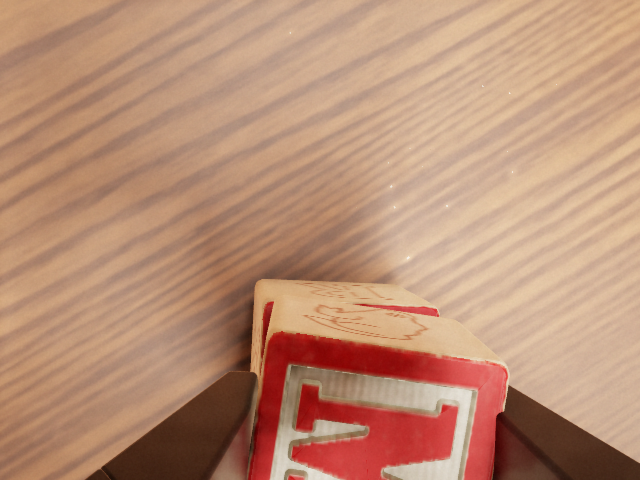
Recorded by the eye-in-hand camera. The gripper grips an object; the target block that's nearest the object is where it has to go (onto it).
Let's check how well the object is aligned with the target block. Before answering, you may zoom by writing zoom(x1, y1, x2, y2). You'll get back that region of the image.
zoom(200, 180, 500, 480)
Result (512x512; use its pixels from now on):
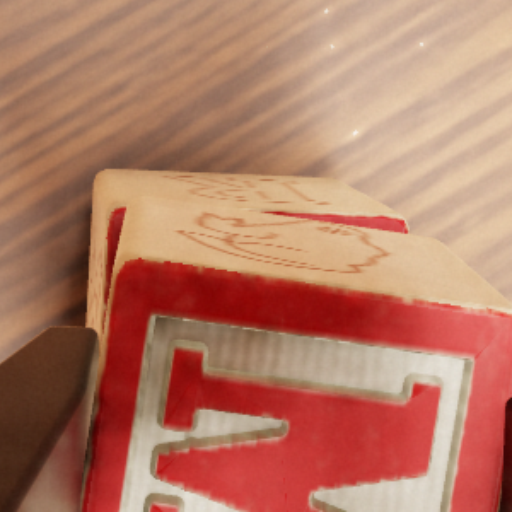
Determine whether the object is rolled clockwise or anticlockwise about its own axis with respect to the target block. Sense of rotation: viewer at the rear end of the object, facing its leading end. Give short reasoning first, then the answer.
Across its leading end, its midline runs from (105,349) to (420,394)
Matched to the target block, that would run from (103,364) to (422,379)
So it's rolled about 5° clockwise
So: Clockwise
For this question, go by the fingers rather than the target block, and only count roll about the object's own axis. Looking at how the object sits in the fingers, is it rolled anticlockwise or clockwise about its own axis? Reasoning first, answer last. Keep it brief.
Across its leading end, its midline runs from (105,349) to (420,394)
Square in the fingers, that would run from (103,367) to (422,376)
So it's rolled about 6° clockwise
So: Clockwise
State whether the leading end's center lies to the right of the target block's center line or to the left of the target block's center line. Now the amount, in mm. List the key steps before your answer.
Leading end at (263,372), target block at (253,361)
Gap along the axis ≈ 4.6 mm
Pushed straight on, it lands at (255,359)
Its miss has a component of 2.4 px to the right
Scale that way ≈ 10.18 px/mm
Offset = 2.4 / 10.18 = 0.2 mm
So: 0.2 mm right
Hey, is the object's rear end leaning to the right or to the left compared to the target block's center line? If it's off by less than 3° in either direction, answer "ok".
Left
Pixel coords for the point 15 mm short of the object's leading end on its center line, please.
(276,423)
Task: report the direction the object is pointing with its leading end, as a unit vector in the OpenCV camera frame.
[-0.03, -0.07, 1.00]
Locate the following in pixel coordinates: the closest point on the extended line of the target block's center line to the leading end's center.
(261,374)
